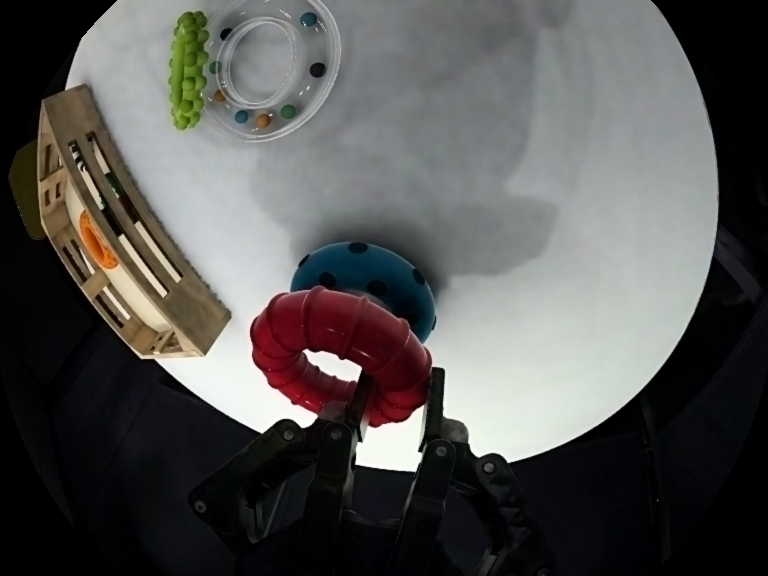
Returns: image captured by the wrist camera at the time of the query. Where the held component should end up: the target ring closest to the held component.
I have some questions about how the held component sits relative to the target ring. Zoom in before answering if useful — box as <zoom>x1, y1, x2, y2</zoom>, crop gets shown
<zoom>260, 170, 490, 400</zoom>
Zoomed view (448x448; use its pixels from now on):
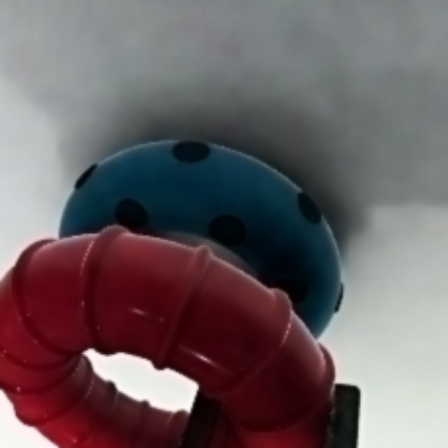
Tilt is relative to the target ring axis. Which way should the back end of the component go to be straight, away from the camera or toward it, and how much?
Away from the camera, 3 degrees.
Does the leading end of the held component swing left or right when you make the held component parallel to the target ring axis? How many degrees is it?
Left, 2 deg
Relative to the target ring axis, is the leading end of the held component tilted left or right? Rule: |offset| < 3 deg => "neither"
neither
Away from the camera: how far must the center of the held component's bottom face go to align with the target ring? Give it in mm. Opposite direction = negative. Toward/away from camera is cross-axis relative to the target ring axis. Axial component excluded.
+8
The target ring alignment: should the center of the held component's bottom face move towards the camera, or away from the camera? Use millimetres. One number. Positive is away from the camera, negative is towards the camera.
+8
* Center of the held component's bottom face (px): [166, 347]
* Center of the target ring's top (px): [182, 305]
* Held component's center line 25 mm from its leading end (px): [137, 420]
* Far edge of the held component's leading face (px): [142, 413]
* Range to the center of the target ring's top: 16.7 cm
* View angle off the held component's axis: 53 deg
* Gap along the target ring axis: 22 mm
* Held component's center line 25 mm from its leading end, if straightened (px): [139, 424]
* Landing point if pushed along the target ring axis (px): [187, 290]
